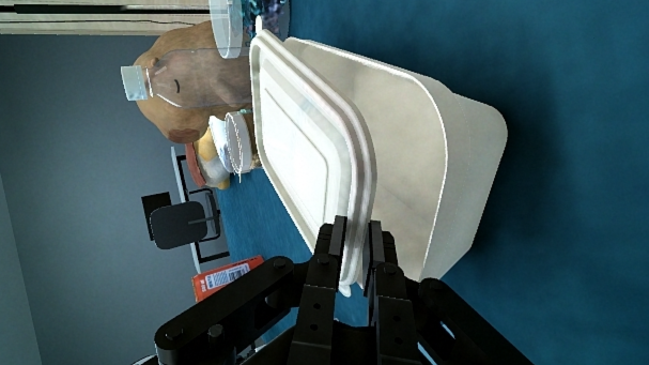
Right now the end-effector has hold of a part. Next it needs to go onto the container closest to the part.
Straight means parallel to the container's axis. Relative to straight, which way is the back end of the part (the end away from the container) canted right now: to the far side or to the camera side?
Far side

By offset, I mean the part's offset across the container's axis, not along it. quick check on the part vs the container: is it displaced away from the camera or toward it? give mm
away from the camera, 35 mm

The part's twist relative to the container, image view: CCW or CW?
CW

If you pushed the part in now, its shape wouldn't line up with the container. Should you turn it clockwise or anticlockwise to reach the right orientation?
Turn it anticlockwise.

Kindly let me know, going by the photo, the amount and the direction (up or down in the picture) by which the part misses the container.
Up, 12 mm

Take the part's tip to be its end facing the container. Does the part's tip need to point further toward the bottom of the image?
Yes

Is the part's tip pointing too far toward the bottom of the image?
No

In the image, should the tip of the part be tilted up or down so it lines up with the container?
down
